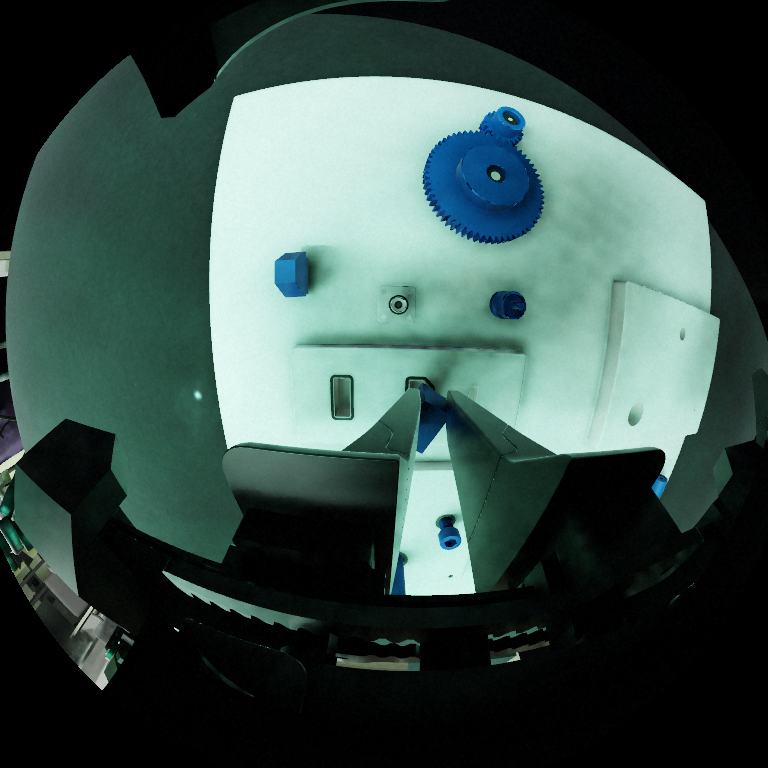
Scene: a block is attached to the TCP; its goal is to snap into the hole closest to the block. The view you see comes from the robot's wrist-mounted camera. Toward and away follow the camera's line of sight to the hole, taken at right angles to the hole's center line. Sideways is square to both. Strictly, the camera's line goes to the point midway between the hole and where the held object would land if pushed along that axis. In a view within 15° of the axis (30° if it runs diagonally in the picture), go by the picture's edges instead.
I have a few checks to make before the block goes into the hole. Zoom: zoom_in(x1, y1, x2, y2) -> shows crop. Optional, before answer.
zoom_in(370, 350, 470, 450)
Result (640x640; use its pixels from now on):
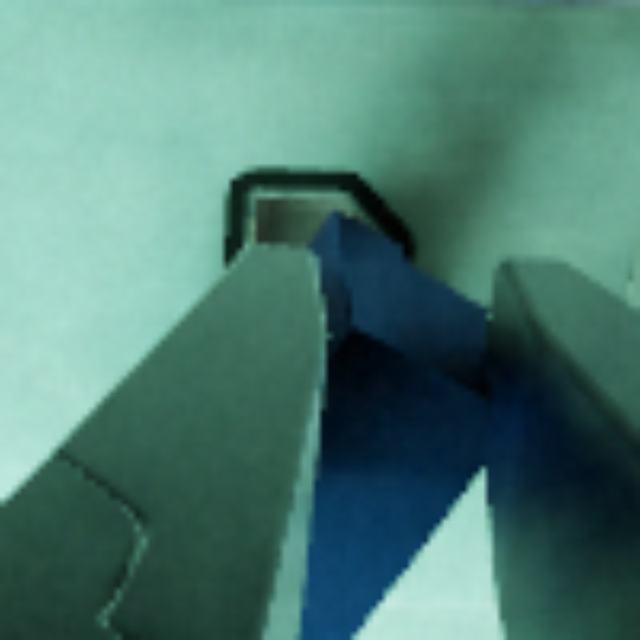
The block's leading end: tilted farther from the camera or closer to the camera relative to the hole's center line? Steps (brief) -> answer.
Leading end at (320, 322)
20 mm back along its center line: (337, 455)
If it were straight, that would be at (358, 427)
The difference has a component of 19.6 px farther from the camera
At about 14.16 px/mm, that's 19.6 / 14.16 = 1.4 mm
Its rear end leans asin(1.4 / 20) = 4° that way, so its leading end points closer to the camera
So: closer
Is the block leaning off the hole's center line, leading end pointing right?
yes
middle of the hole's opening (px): (315, 316)
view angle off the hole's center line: 21°
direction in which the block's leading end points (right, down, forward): [0.06, -0.37, 0.93]
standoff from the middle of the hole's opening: 2.9 mm
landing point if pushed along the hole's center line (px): (315, 309)
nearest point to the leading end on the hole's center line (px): (320, 329)
